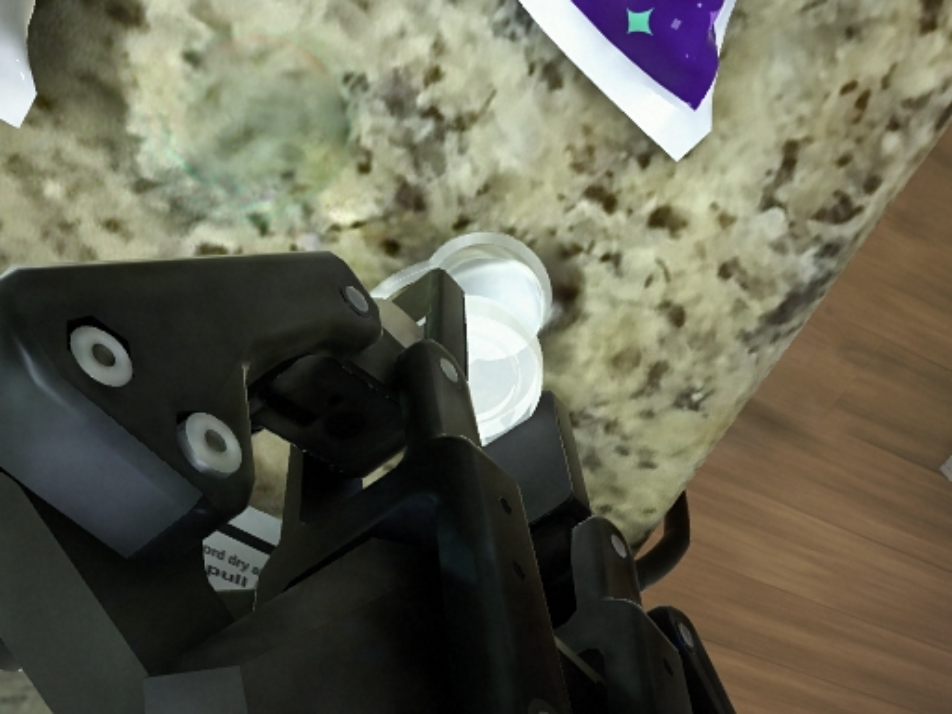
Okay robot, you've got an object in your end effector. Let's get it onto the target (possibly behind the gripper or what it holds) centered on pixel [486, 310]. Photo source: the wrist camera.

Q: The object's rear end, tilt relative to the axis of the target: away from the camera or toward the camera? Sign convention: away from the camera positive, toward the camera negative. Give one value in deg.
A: 2
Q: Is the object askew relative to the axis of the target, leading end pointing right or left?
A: Right
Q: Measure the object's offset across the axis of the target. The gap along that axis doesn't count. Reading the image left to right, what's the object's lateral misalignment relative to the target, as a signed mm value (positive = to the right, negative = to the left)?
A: -6.1 mm
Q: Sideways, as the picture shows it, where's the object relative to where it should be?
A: Too far left
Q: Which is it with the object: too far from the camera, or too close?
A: Too far from the camera, 1.3 mm.
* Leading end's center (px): (464, 364)
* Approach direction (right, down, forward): [-0.05, -0.47, 0.88]
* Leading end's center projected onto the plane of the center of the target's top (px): (461, 318)
